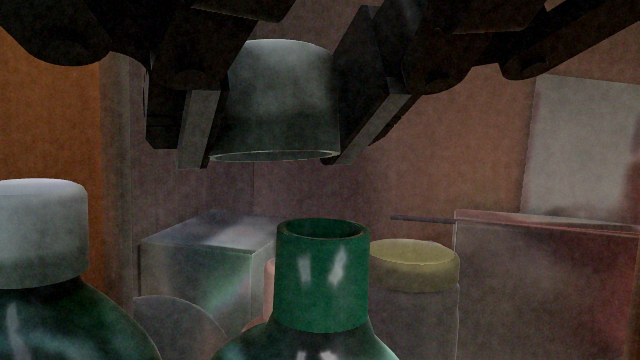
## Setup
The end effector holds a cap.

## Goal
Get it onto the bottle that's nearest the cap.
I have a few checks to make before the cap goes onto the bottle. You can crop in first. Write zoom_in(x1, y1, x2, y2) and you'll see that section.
zoom_in(100, 0, 460, 360)
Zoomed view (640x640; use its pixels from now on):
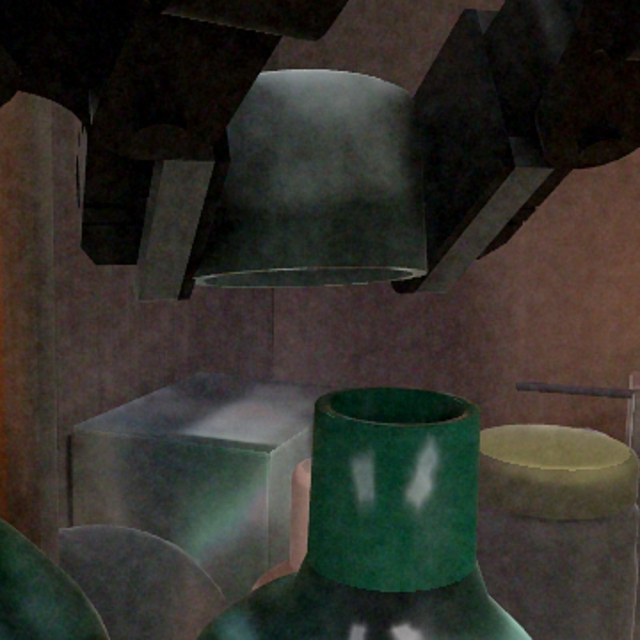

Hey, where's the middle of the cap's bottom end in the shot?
[308, 278]

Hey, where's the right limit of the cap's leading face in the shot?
[427, 273]

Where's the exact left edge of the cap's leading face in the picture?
[189, 283]

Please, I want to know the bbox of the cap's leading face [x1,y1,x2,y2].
[188, 266, 426, 287]

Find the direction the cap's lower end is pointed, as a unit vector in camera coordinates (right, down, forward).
[0.04, 1.00, -0.04]

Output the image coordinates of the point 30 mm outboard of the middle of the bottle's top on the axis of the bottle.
[406, 177]

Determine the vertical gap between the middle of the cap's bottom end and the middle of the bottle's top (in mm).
16.5

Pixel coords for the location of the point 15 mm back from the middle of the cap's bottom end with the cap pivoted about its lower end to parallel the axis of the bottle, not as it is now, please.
[311, 162]

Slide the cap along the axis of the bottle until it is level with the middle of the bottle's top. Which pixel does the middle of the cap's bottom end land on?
[305, 401]

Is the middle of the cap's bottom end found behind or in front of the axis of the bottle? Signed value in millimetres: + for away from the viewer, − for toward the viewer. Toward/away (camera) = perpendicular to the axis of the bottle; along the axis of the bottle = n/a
+1.2

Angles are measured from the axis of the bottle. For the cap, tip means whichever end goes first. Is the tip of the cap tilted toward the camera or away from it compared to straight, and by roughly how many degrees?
Toward the camera, 12°

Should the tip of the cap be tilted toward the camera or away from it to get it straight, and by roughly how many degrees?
Away from the camera, 12°

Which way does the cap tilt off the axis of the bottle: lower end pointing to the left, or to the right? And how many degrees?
4° right

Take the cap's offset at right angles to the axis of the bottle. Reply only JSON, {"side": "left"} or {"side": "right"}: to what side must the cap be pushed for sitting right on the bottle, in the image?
{"side": "right"}

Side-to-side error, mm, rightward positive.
-12.2 mm

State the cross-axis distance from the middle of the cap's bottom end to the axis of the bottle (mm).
12.3
